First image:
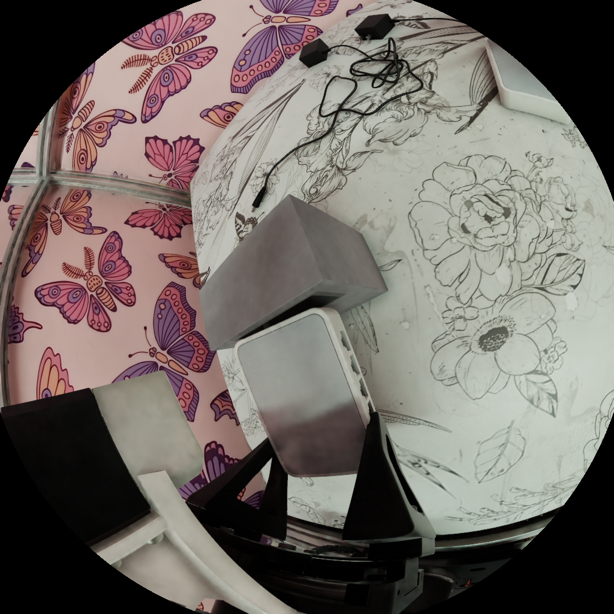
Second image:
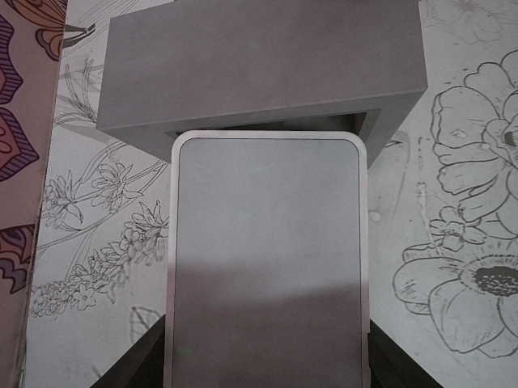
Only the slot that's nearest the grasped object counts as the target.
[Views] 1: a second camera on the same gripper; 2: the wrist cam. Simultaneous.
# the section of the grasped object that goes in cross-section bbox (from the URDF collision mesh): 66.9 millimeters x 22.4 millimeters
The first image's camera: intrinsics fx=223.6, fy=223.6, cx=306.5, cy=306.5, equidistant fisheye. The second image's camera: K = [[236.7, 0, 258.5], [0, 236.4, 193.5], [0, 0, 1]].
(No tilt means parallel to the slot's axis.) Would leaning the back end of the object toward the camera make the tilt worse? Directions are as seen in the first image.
No
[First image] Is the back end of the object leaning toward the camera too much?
No
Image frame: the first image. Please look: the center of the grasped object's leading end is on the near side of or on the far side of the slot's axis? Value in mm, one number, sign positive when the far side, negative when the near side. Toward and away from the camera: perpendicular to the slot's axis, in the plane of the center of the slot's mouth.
-4.7
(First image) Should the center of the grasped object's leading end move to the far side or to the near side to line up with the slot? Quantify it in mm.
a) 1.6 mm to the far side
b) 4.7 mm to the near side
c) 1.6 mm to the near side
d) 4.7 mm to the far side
d
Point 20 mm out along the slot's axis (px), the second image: x=268, y=185
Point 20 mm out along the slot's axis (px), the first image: x=293, y=351
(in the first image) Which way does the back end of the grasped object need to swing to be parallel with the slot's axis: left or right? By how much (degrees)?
Left, 3°
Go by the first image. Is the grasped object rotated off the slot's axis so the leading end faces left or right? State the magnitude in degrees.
Left, 3°
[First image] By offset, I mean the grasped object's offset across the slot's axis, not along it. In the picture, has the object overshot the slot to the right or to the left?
It has overshot to the left.
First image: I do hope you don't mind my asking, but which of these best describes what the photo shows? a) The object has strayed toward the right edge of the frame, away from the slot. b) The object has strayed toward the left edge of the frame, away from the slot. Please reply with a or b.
b
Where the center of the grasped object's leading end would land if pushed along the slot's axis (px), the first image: x=278, y=320
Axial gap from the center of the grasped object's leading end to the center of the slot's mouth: 3.1 mm
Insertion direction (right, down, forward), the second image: [0.01, -0.99, 0.17]
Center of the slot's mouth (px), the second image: x=268, y=137
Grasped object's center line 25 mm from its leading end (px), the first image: x=294, y=364
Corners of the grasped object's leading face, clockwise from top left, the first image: x=233, y=342, x=317, y=305, x=330, y=305, x=254, y=338
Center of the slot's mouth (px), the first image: x=284, y=320
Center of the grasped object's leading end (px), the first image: x=280, y=325
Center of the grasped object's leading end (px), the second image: x=268, y=139
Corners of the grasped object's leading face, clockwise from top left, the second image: x=181, y=129, x=357, y=130, x=337, y=147, x=197, y=146
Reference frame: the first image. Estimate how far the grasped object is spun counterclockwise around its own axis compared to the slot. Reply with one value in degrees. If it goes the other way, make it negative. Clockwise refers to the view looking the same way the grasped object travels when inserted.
-14
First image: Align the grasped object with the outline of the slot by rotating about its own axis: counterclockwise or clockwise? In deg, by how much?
Counterclockwise, 14°
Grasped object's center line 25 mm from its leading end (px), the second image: x=267, y=203
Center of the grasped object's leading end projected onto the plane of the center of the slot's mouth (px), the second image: x=268, y=131
